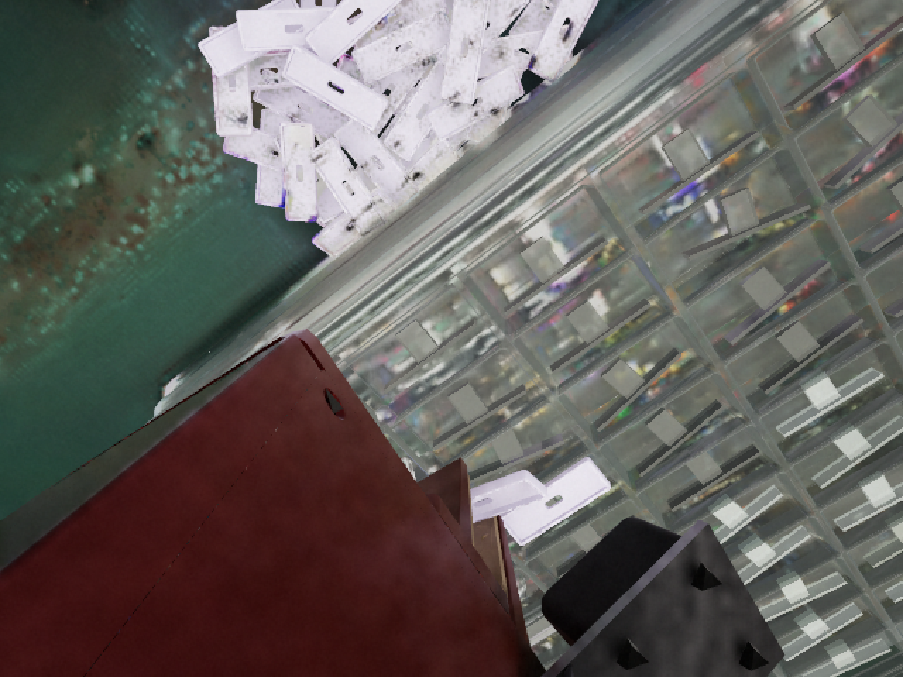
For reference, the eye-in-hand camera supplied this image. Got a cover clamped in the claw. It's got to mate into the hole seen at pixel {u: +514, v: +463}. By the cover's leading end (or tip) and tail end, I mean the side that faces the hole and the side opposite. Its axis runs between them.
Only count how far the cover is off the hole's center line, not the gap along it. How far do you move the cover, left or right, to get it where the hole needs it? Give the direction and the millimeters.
11.2 mm right

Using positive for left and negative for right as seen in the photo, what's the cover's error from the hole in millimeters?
+11.2 mm

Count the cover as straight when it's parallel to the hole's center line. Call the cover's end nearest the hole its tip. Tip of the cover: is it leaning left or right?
Right.

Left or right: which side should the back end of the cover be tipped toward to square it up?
Right

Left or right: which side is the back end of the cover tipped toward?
Left

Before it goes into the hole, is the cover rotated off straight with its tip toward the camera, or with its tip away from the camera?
It's rotated with its tip toward the camera.

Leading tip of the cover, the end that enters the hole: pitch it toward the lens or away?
Away

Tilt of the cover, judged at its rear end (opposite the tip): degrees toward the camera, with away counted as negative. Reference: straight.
-20°
